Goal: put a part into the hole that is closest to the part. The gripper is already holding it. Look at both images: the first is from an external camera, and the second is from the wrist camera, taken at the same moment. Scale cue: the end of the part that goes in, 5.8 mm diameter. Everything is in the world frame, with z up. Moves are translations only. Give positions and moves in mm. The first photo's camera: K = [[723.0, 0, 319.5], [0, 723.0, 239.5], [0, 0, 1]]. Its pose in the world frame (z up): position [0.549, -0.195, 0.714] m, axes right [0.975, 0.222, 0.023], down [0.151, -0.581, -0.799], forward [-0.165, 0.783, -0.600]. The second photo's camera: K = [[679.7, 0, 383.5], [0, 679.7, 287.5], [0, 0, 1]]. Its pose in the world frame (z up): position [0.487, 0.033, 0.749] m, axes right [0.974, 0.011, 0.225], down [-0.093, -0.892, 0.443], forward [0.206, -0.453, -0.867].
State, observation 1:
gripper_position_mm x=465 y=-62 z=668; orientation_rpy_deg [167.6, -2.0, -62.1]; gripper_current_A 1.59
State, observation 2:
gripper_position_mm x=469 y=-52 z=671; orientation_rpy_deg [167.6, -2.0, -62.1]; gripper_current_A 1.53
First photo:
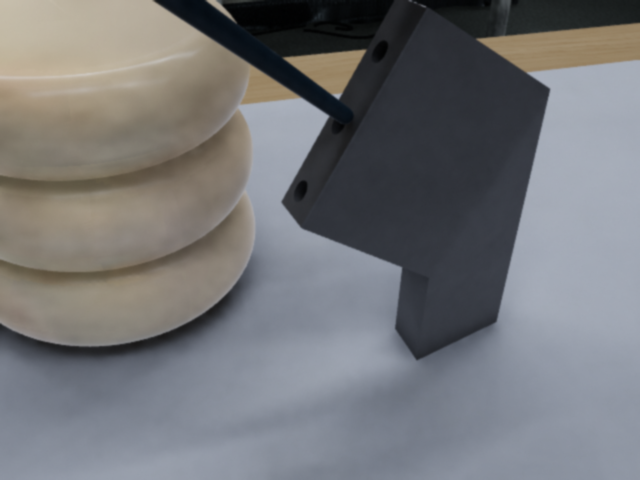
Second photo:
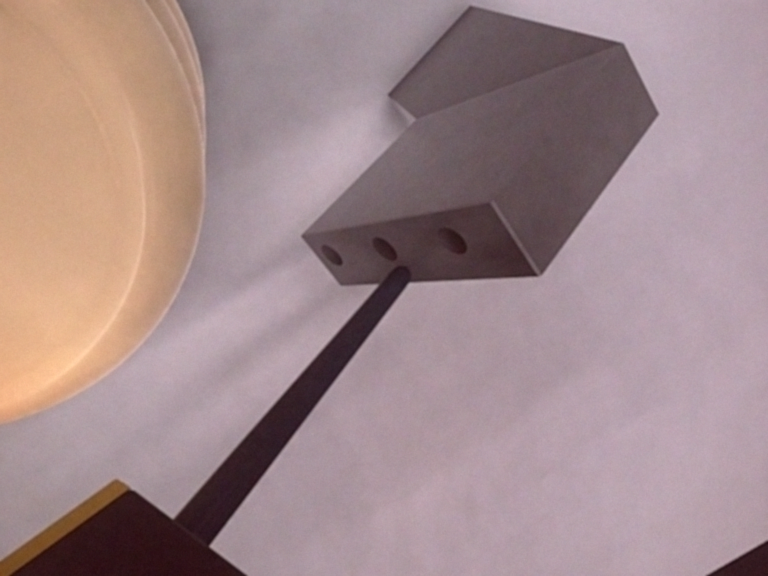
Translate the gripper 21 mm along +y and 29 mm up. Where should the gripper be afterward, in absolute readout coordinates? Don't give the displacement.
x=469 y=-31 z=700
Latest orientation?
[167.6, -2.0, -62.1]
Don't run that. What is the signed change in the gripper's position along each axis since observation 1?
x=4 y=10 z=3
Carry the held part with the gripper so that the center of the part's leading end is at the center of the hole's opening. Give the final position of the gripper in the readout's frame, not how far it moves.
x=465 y=-48 z=668
